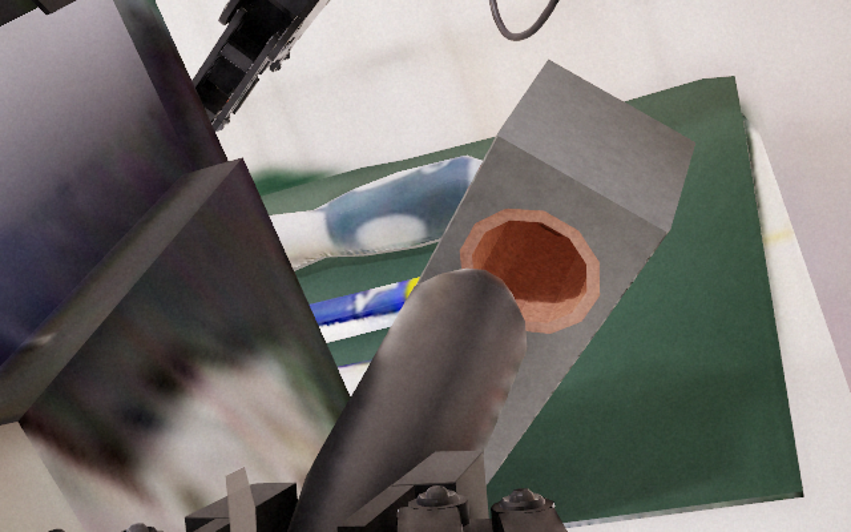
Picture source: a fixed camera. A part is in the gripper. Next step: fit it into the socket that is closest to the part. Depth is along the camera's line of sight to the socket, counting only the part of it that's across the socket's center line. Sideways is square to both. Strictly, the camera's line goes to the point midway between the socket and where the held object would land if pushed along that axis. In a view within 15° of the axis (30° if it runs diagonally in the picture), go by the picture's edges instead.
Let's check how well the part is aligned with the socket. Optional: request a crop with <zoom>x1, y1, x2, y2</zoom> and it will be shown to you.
<zoom>230, 0, 710, 480</zoom>
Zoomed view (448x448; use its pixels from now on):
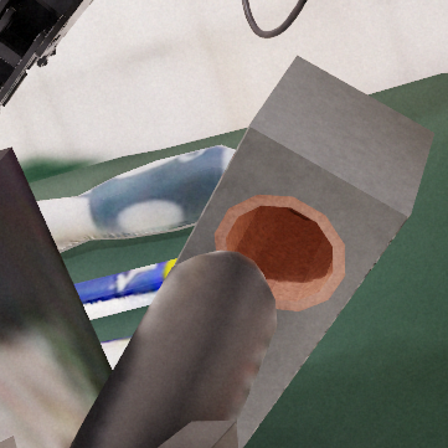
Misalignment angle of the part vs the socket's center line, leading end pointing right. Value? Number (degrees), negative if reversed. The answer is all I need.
-1.6
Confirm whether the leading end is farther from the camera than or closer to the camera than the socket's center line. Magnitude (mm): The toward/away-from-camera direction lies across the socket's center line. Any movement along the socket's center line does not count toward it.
3.0 mm closer
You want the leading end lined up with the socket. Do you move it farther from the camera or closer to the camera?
Farther
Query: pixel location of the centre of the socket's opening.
(278, 254)
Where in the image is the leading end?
(231, 279)
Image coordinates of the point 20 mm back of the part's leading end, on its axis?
(202, 338)
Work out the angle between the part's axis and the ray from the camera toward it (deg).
37.8
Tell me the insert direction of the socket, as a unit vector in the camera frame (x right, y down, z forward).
[0.33, -0.50, 0.80]
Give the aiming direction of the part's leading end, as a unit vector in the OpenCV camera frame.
[0.31, -0.53, 0.79]
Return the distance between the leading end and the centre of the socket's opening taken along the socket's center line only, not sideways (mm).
19.9
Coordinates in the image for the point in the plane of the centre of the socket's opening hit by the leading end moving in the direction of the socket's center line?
(258, 231)
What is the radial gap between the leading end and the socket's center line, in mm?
7.1
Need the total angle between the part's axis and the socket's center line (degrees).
1.8
